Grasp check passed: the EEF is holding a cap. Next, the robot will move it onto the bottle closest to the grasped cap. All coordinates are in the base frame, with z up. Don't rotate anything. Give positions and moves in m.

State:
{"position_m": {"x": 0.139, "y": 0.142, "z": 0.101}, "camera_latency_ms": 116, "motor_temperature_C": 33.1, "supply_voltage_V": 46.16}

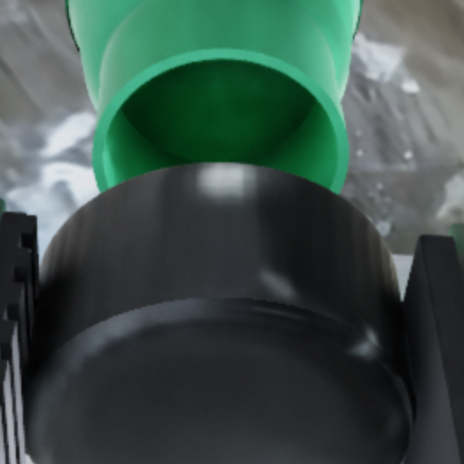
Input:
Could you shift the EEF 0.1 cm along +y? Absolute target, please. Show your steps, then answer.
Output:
Now at {"x": 0.139, "y": 0.142, "z": 0.101}
Move by {"x": 0.000, "y": 0.001, "z": 0.000}
x: 0.139 + 0.000 = 0.139
y: 0.142 + 0.001 = 0.143
z: 0.101 + 0.000 = 0.101
Final answer: {"x": 0.139, "y": 0.143, "z": 0.101}
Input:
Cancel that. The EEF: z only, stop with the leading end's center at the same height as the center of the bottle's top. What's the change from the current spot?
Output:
{"x": 0.000, "y": 0.000, "z": -0.017}
